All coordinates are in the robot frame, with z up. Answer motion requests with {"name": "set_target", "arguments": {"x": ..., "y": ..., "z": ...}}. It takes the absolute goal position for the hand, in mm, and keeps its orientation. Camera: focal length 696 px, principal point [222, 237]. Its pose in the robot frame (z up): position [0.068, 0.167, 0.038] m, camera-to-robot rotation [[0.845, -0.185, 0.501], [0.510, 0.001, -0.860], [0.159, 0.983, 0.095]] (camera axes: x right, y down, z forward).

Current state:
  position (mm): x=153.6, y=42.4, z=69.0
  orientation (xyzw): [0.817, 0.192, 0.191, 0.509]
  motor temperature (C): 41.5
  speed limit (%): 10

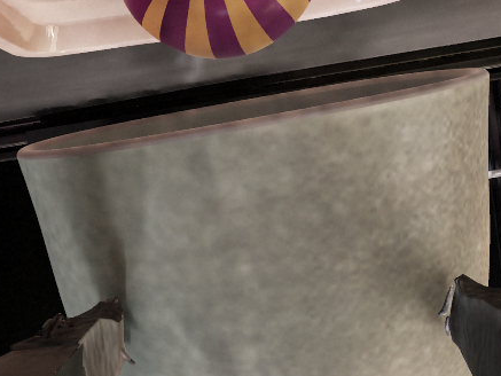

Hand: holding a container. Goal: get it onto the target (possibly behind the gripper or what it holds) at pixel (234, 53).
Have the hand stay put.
{"name": "set_target", "arguments": {"x": 153.6, "y": 42.4, "z": 69.0}}
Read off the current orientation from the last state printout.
[0.817, 0.192, 0.191, 0.509]
